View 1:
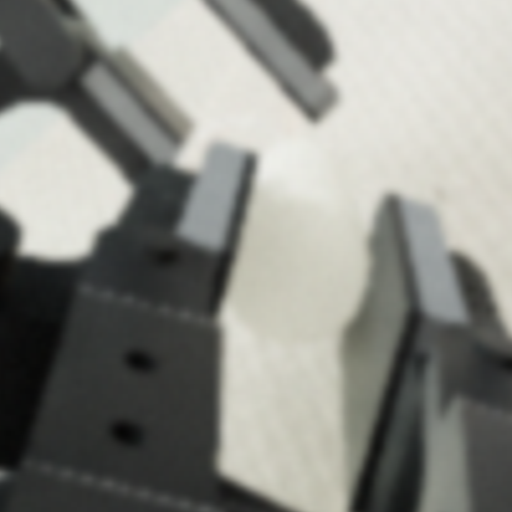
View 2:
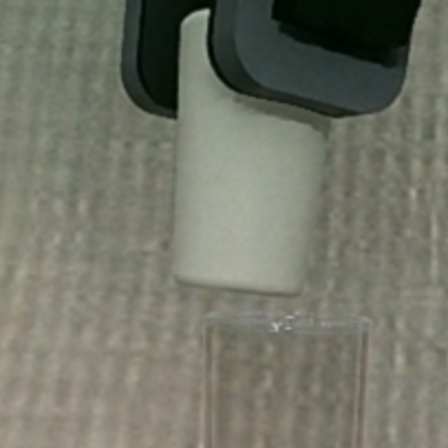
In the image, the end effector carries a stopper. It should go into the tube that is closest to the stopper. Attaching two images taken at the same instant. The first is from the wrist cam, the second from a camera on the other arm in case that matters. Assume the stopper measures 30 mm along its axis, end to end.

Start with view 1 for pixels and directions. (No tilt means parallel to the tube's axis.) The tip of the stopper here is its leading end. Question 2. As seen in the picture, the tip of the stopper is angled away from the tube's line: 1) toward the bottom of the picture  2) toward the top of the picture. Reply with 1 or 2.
2
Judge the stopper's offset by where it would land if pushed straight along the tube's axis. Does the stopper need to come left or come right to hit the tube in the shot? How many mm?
Left, 9.3 mm
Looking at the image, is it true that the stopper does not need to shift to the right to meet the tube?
Yes
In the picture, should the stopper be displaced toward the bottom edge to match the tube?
No
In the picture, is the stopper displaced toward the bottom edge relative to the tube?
Yes
